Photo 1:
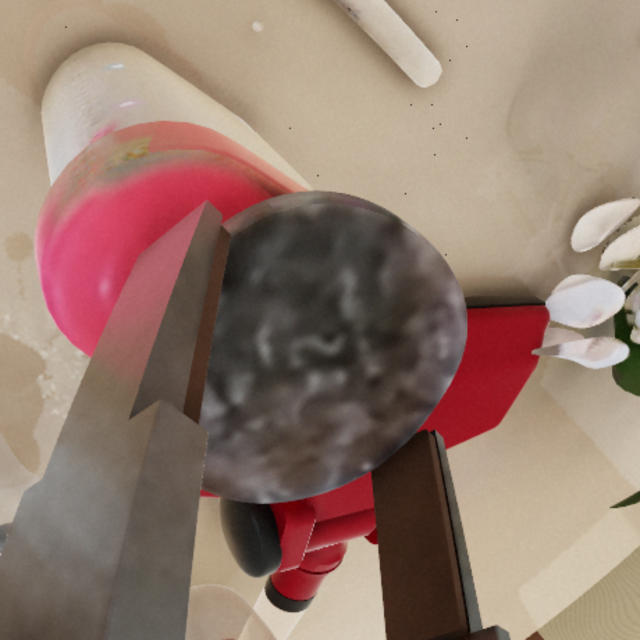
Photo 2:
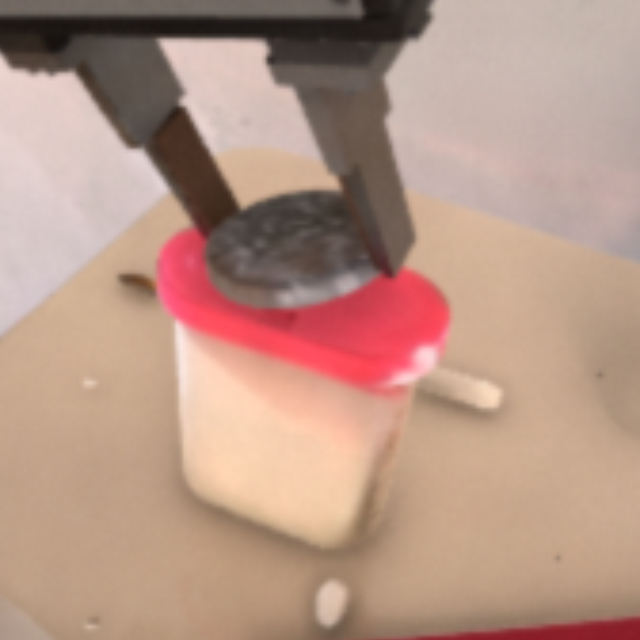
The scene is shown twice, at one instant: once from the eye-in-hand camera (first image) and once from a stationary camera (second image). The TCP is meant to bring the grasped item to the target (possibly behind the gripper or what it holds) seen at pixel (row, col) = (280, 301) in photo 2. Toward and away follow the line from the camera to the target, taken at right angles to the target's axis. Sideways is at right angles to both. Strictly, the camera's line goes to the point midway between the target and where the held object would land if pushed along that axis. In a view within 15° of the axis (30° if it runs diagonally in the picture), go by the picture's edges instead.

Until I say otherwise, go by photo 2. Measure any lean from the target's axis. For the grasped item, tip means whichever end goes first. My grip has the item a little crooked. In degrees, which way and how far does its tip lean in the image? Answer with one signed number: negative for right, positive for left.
-12°
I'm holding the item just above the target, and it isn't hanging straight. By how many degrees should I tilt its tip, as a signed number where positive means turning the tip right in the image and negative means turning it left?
-12°
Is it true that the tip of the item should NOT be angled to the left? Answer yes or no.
no
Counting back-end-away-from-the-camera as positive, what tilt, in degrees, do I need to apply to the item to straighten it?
-8 degrees
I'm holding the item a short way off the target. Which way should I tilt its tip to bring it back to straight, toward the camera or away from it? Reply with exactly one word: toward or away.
away
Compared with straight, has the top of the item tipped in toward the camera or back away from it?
It has tipped 8 degrees back away from the camera.
